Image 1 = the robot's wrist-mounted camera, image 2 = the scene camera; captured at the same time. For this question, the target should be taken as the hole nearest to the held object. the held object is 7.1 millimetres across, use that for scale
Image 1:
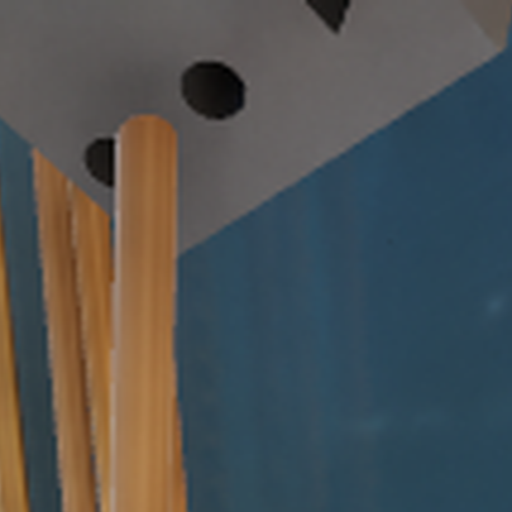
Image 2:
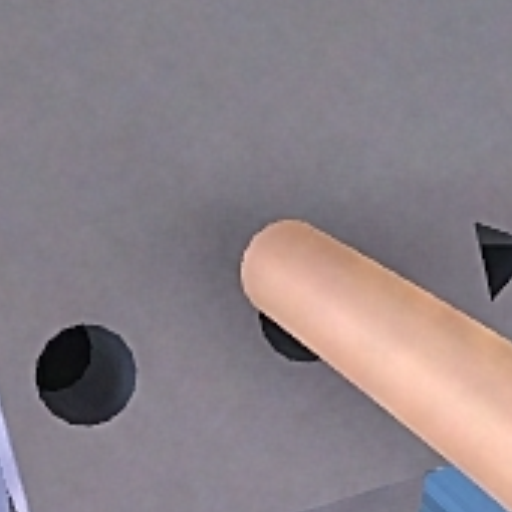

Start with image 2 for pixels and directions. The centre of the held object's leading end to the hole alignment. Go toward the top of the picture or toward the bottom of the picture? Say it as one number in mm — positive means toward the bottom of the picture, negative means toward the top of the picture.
3.3
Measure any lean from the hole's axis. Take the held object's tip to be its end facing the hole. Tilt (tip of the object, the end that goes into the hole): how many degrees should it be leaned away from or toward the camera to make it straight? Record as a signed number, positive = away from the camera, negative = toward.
7°
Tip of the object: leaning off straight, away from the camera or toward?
Toward
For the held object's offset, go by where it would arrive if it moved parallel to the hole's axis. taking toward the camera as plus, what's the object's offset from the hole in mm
+5.1 mm
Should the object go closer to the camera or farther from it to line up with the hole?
Farther
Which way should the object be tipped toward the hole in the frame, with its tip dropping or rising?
dropping
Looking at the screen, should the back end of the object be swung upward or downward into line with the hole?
upward
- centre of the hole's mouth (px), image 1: [213, 90]
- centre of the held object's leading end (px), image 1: [147, 133]
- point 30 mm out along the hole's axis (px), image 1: [155, 292]
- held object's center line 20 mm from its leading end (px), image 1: [144, 290]
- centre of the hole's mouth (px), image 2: [306, 312]
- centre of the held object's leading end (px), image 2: [283, 266]
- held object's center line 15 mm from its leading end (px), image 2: [377, 329]
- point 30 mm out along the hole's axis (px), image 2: [473, 340]
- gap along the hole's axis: 8.8 mm
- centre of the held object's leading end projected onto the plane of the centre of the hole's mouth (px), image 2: [250, 265]
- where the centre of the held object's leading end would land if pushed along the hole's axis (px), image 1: [164, 77]
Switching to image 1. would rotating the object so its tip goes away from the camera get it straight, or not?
yes
